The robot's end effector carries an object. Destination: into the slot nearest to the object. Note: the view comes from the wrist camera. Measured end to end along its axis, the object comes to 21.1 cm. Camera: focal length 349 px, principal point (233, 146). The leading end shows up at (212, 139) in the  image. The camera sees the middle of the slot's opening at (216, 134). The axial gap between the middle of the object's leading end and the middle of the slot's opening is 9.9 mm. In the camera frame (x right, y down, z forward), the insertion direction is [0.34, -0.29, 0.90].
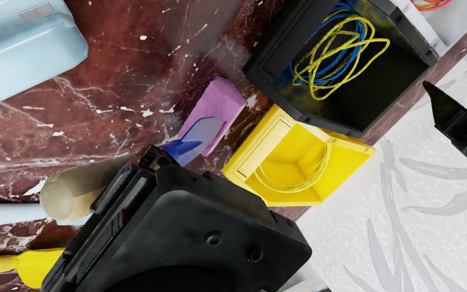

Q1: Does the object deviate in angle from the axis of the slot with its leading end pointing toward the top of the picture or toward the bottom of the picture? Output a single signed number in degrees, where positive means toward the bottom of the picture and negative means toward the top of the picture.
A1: 11.0

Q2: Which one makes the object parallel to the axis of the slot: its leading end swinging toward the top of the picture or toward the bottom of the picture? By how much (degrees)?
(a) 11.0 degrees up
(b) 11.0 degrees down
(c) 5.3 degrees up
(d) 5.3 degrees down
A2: a

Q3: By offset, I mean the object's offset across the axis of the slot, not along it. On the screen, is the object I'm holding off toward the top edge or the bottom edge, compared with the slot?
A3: bottom

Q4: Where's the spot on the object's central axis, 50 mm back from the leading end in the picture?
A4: (193, 145)

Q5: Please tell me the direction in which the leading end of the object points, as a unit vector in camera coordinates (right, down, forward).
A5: [0.25, -0.11, 0.96]

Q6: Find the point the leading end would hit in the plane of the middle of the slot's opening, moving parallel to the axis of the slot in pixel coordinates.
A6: (216, 136)

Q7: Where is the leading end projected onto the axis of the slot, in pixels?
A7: (212, 137)
